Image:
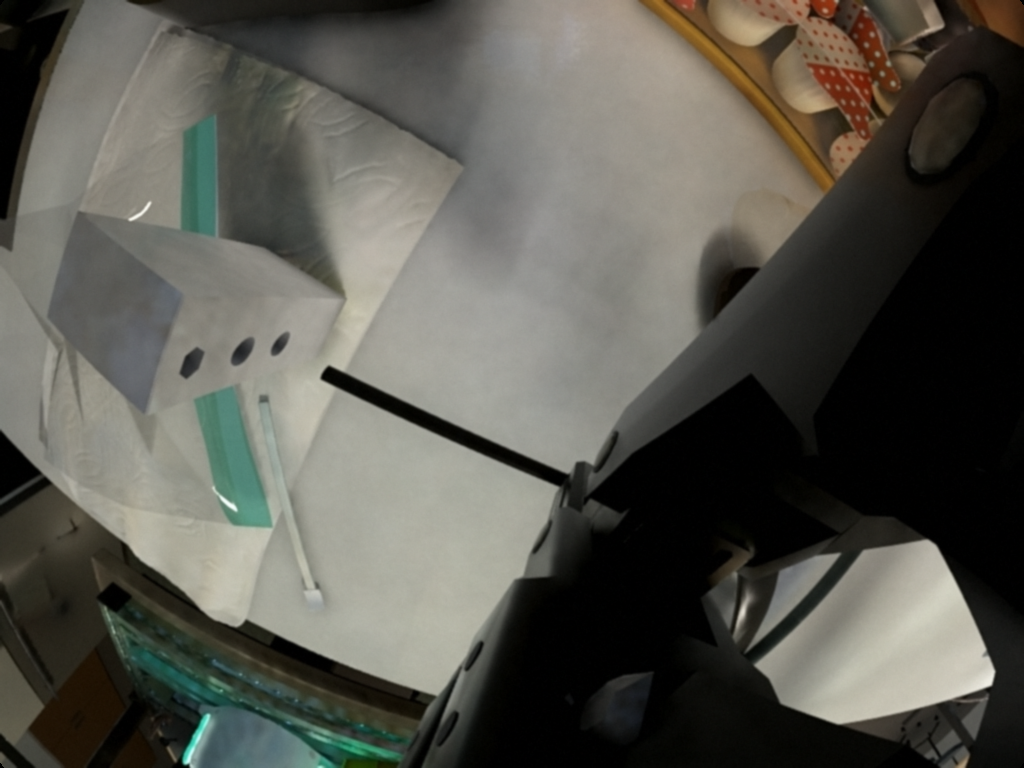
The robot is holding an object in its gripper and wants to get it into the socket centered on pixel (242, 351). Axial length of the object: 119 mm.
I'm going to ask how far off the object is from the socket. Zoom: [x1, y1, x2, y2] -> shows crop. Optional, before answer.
[170, 260, 470, 560]
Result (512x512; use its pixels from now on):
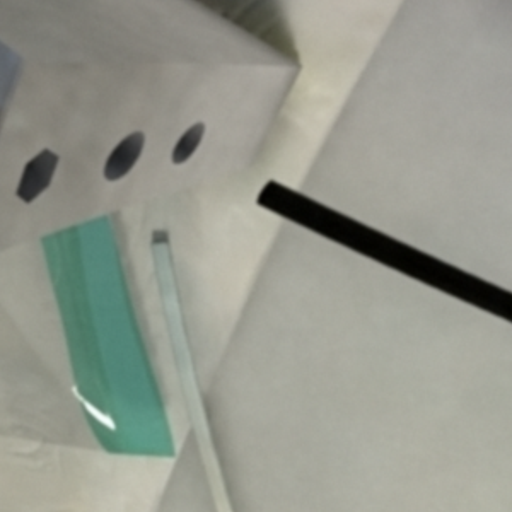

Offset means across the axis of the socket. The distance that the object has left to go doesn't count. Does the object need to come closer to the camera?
No.

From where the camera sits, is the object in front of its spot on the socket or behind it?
in front
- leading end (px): [264, 192]
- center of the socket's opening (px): [124, 156]
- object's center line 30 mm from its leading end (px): [467, 287]
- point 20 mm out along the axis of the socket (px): [233, 229]
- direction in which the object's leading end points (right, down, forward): [-0.89, -0.42, -0.15]
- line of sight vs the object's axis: 76°
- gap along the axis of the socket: 21.9 mm
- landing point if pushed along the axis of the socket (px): [141, 111]
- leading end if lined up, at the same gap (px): [244, 236]
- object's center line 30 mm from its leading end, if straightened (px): [456, 308]
